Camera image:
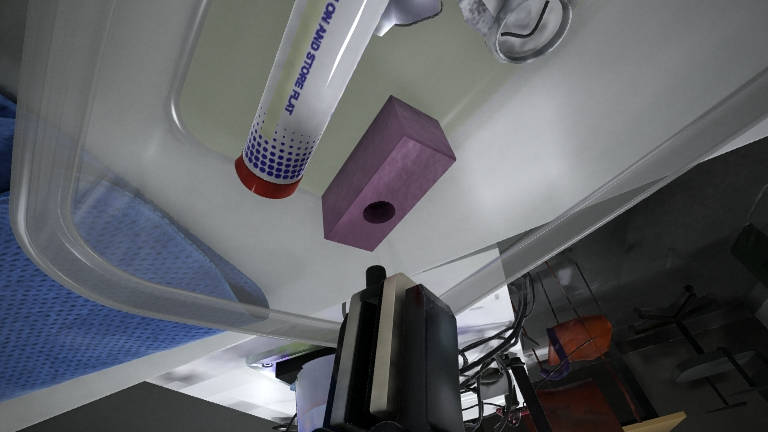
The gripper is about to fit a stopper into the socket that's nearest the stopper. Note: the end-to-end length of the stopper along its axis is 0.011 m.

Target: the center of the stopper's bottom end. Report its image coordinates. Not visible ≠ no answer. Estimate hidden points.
(375, 269)
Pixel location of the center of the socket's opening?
(379, 213)
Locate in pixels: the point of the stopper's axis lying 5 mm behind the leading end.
(376, 283)
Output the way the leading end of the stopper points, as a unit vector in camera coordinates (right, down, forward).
[-0.10, -0.78, 0.61]
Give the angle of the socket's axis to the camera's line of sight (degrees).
47°
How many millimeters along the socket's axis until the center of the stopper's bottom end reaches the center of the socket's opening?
19.9 mm
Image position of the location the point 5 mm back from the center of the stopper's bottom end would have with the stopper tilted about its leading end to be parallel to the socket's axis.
(377, 283)
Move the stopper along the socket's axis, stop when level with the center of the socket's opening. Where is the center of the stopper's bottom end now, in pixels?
(366, 220)
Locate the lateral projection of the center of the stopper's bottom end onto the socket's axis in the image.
(389, 260)
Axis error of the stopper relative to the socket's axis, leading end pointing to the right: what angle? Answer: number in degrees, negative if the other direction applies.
4
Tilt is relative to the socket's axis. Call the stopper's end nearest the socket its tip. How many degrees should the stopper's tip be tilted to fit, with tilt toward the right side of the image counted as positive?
-4°
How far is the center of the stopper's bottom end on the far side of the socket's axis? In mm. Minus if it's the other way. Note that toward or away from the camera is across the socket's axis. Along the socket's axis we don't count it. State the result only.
2.7
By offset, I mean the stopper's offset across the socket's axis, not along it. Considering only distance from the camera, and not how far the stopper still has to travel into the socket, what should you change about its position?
Move it closer to the camera
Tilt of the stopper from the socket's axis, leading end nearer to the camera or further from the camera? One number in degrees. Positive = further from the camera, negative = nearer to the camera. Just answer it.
-4
